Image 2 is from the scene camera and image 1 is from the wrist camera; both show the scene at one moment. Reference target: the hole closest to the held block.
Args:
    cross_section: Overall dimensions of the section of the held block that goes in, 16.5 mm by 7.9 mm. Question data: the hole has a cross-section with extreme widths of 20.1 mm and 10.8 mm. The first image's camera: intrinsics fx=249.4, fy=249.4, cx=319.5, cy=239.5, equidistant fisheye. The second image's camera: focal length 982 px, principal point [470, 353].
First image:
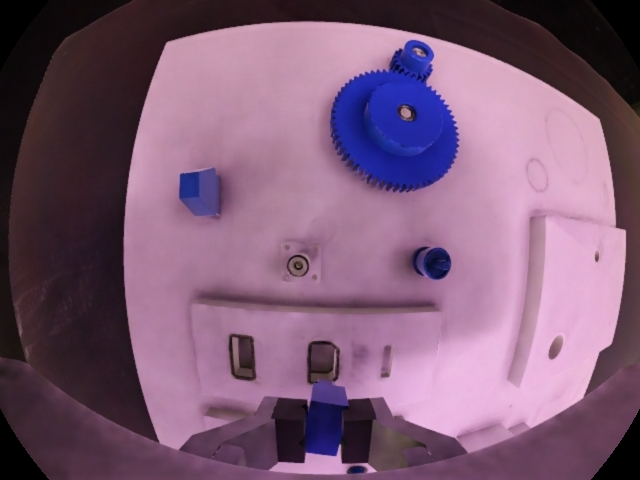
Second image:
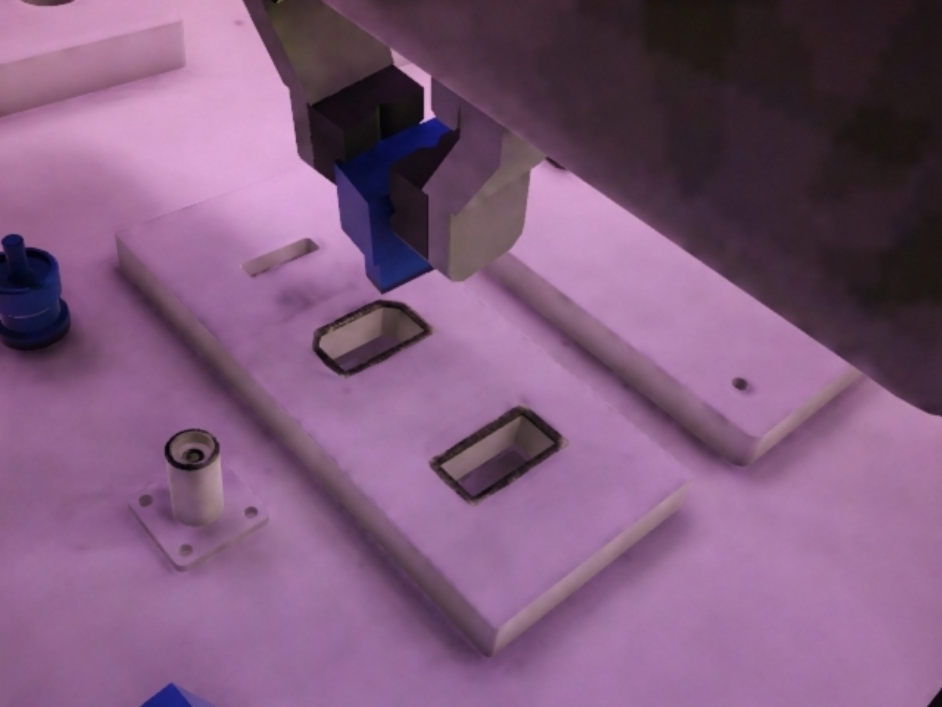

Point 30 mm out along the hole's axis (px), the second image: [379, 207]
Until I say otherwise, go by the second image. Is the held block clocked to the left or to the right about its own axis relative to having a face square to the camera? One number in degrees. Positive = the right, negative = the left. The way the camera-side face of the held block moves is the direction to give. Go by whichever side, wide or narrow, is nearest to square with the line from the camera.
30
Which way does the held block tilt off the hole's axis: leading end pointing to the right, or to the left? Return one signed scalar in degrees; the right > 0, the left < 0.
6
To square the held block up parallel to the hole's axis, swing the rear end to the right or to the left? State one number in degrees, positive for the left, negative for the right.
-6
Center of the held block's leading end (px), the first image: [324, 396]
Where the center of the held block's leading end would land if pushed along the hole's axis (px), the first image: [323, 380]
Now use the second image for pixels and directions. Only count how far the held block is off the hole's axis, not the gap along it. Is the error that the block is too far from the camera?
Yes
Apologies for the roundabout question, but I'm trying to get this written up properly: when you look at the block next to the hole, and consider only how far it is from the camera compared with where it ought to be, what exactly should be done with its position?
Move it closer to the camera
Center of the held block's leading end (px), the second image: [408, 264]
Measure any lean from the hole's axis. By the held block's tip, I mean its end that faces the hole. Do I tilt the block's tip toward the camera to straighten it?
Yes.
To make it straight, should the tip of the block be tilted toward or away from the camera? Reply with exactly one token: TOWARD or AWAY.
TOWARD
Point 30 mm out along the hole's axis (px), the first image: [325, 404]
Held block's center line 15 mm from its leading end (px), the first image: [323, 414]
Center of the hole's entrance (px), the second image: [369, 334]
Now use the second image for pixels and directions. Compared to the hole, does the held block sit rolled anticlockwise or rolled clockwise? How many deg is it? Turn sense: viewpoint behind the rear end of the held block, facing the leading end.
7 degrees clockwise
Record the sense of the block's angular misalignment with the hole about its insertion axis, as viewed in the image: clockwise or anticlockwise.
clockwise
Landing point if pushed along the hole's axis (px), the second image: [403, 315]
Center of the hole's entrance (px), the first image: [323, 364]
